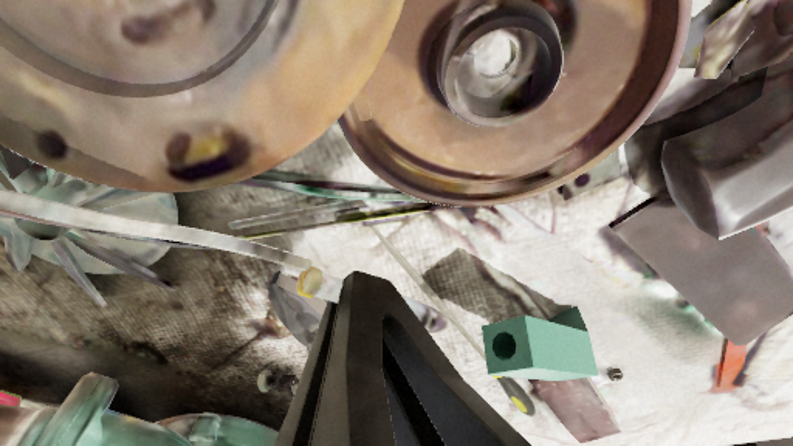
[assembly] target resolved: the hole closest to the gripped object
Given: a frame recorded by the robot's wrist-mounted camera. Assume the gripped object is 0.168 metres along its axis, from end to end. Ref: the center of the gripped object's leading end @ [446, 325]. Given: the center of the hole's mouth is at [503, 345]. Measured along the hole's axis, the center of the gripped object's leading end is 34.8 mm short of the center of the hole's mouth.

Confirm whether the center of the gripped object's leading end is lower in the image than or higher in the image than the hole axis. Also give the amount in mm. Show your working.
Leading end at [446, 325], hole at [503, 345]
Gap along the axis ≈ 34.8 mm
Pushed straight in, it lands at [504, 336]
Its miss has a component of 9.0 px up in the image
Scale that way ≈ 2.69 px/mm
Offset = 9.0 / 2.69 = 3.3 mm
=> Higher, 3.3 mm
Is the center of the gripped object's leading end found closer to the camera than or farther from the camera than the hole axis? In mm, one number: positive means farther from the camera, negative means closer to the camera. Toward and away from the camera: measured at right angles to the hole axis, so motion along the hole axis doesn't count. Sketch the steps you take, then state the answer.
Leading end at [446, 325], hole at [503, 345]
Gap along the axis ≈ 34.8 mm
Pushed straight in, it lands at [504, 336]
Its miss has a component of 0.5 px farther from the camera
Scale that way ≈ 2.3 px/mm
Offset = 0.5 / 2.3 = 0.2 mm
=> 0.2
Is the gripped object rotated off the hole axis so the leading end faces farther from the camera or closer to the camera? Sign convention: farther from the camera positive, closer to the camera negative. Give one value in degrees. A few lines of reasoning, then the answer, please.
If it were straight, the gripped object would be seen about 40° from end-on
It's seen about 46° from end-on
Its back end leans 46 - 40 = 6° farther from the camera, so its leading end points closer to the camera
=> -6
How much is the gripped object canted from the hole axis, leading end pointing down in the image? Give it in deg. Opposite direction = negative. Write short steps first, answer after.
Leading end at [446, 325]
50 mm back along its center line: [317, 286]
If it were straight, that would be at [324, 301]
The difference has a component of 14.1 px up in the image
At about 3.86 px/mm, that's 14.1 / 3.86 = 3.7 mm
Its back end leans asin(3.7 / 50) = 4° that way, so its leading end points down in the image
=> 4
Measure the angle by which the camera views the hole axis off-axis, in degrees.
33°
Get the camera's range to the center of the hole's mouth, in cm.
18.1 cm
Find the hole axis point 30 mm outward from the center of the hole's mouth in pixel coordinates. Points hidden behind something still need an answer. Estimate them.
[454, 337]
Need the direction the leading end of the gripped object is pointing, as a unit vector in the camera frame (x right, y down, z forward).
[0.76, 0.34, 0.56]
